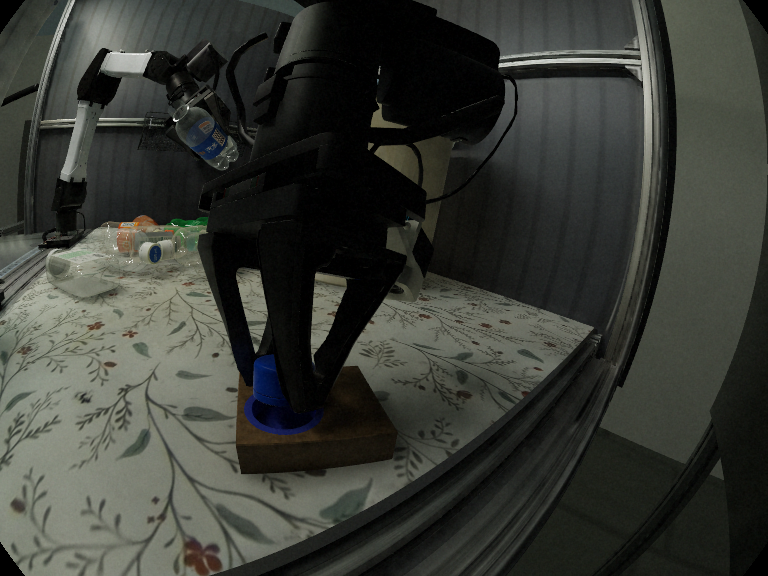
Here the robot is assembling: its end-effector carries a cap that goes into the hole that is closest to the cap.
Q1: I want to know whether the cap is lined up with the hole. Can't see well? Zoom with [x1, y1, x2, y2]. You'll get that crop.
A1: [190, 330, 330, 470]
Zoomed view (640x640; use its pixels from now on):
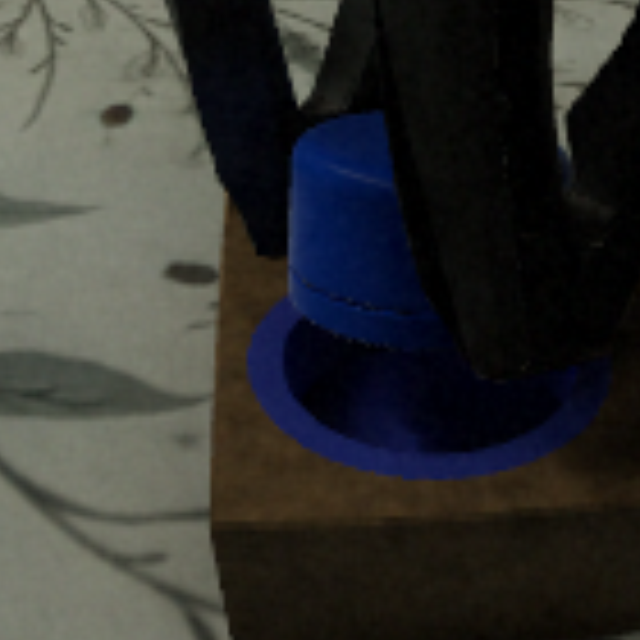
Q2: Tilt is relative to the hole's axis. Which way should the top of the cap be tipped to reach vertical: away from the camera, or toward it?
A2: toward
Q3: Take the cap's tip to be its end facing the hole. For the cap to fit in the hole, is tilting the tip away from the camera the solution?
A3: Yes
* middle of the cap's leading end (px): [430, 298]
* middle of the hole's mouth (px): [429, 358]
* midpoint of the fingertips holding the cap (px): [418, 286]
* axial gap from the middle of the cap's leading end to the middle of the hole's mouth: 6.4 mm
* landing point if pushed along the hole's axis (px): [431, 345]
